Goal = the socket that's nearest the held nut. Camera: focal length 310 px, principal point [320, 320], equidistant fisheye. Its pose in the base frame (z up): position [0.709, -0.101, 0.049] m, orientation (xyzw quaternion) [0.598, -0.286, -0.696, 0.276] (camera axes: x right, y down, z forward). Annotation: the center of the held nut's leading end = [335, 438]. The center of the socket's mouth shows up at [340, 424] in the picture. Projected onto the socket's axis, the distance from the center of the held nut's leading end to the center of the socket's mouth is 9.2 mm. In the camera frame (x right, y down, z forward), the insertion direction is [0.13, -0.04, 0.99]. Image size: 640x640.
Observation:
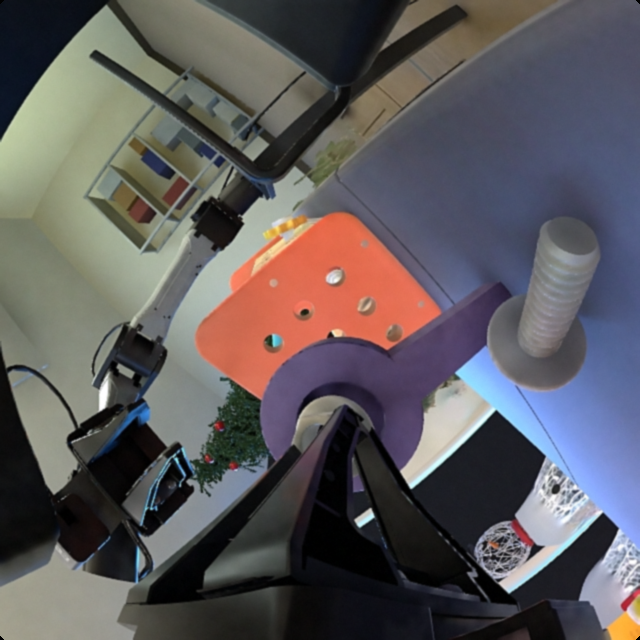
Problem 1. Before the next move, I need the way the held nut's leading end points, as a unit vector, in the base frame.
[-0.91, -0.39, -0.14]

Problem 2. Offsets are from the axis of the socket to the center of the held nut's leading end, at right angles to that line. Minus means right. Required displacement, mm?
-0.8 mm

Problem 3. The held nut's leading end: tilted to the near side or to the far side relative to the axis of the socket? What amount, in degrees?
6° to the far side

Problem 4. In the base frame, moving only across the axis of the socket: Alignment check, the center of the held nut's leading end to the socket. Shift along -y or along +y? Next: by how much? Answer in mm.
0.5 mm +y

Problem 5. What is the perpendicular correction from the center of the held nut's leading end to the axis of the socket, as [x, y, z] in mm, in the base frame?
[0.0, 0.5, -2.2]
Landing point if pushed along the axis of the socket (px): [337, 429]
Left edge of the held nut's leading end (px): [299, 425]
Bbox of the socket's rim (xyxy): [296, 381, 385, 463]

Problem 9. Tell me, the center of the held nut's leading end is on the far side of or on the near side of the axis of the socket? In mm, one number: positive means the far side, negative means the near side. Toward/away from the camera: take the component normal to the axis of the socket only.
+2.1

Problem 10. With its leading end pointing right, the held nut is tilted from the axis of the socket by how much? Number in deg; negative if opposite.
+24

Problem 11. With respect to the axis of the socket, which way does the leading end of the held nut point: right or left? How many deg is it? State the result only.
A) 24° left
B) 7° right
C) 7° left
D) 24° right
D
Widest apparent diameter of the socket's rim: 90 px
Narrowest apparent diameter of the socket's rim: 82 px

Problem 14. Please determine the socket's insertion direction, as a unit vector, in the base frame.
[-1.00, 0.00, 0.00]
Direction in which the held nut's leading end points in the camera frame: [0.50, 0.12, 0.86]

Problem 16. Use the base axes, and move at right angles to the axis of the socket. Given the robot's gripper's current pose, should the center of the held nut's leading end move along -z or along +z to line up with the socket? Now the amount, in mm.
2.2 mm -z
